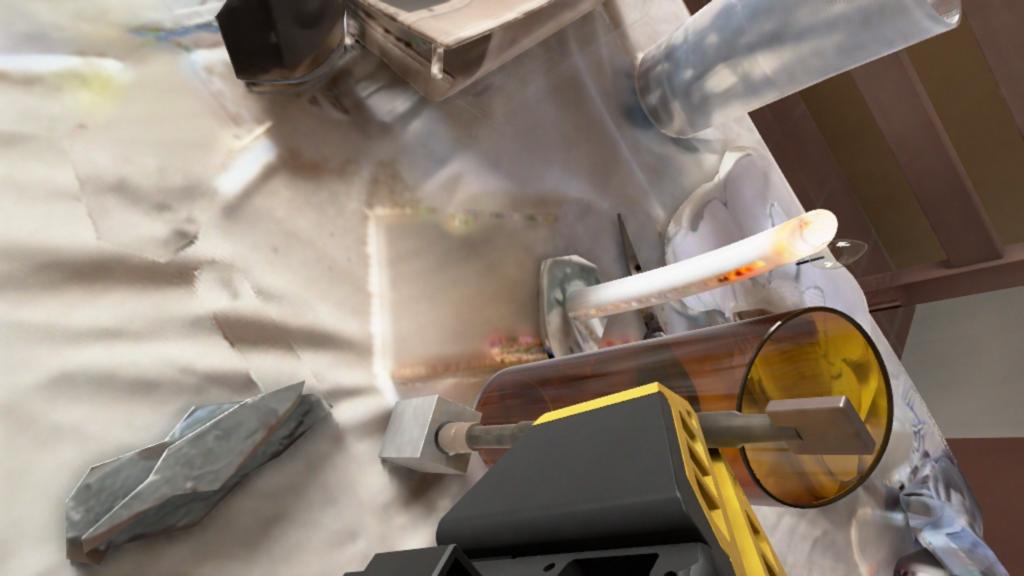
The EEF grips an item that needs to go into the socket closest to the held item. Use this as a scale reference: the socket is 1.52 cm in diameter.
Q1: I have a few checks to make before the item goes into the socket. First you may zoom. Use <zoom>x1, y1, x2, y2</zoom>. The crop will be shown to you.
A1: <zoom>400, 370, 510, 480</zoom>
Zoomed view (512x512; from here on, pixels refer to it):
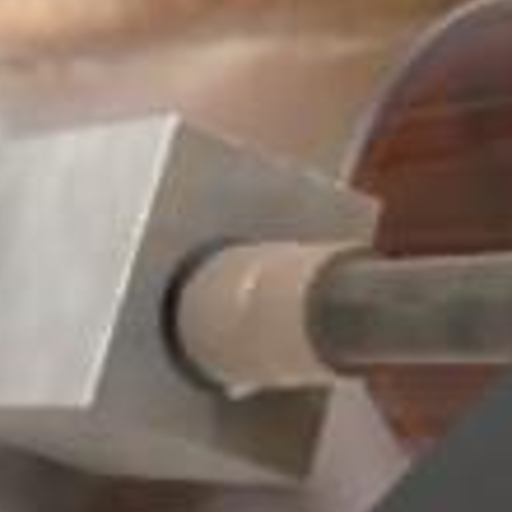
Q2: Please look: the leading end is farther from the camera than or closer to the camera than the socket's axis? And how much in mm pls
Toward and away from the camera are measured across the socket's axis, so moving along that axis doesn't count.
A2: 1.9 mm closer
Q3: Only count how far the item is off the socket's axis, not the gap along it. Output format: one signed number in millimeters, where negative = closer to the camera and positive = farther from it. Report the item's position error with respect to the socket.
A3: -1.9
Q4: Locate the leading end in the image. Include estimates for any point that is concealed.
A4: [216, 317]
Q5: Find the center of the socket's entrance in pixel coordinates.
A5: [229, 316]
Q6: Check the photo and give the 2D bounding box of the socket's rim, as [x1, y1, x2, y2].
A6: [160, 236, 296, 397]
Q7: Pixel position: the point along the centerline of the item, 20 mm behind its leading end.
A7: [324, 313]
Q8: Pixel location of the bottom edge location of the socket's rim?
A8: [230, 398]
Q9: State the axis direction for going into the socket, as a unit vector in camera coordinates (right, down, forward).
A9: [-0.58, 0.22, 0.78]
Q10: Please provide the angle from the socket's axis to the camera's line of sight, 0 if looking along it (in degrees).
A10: 29.7
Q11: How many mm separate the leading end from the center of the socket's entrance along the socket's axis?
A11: 0.9 mm
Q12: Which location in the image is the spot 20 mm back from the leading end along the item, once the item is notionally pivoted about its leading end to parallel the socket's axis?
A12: [324, 312]
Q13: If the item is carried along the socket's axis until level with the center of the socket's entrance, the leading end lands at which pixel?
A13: [212, 317]
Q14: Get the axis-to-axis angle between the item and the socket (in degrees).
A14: 0.3
